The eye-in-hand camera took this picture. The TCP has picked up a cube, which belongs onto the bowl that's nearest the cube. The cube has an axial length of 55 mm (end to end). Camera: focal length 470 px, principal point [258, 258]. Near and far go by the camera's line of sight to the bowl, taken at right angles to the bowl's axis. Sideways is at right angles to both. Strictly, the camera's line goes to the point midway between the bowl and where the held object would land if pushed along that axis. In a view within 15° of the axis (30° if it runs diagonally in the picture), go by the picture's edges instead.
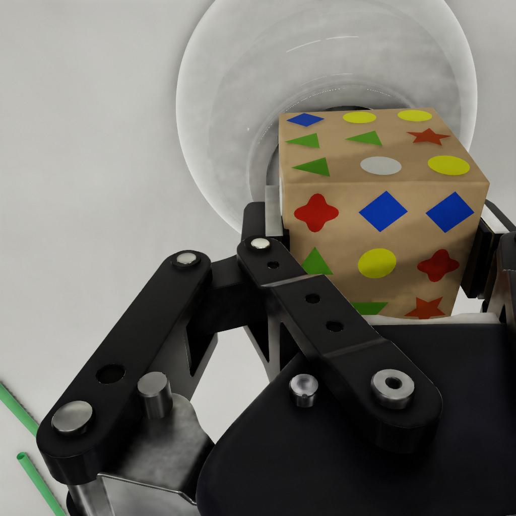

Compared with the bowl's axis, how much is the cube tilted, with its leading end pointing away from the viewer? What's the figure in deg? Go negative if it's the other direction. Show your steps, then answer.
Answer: Leading end at [349, 177]
50 mm back along its center line: [373, 254]
If it were straight, that would be at [375, 255]
The difference has a component of 1.1 px toward the viewer
At about 2.61 px/mm, that's 1.1 / 2.61 = 0.4 mm
Its rear end leans asin(0.4 / 50) = 0° that way
Final answer: 0

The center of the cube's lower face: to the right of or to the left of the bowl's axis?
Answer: Right

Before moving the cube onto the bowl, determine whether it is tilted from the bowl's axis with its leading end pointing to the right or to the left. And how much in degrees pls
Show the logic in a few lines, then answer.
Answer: Leading end at [349, 177]
50 mm back along its center line: [373, 254]
If it were straight, that would be at [375, 255]
The difference has a component of 1.6 px to the left
At about 3.44 px/mm, that's 1.6 / 3.44 = 0.5 mm
Its rear end leans asin(0.5 / 50) = 1° that way, so its leading end points to the right
Final answer: Right, 1°

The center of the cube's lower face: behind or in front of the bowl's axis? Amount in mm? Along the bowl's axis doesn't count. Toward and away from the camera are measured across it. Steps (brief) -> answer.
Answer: Leading end at [349, 177], bowl at [340, 179]
Gap along the axis ≈ 7.1 mm
Pushed straight on, it lands at [346, 169]
Its miss has a component of 7.7 px toward the viewer
Scale that way ≈ 2.21 px/mm
Offset = 7.7 / 2.21 = 3.5 mm
Final answer: In front, 3.5 mm

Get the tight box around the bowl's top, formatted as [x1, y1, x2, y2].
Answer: [249, 88, 434, 252]

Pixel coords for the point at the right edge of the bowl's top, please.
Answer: [433, 147]

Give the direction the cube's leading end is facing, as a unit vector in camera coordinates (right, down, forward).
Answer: [0.01, -0.60, 0.80]

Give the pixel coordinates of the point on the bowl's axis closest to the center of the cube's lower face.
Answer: [343, 188]
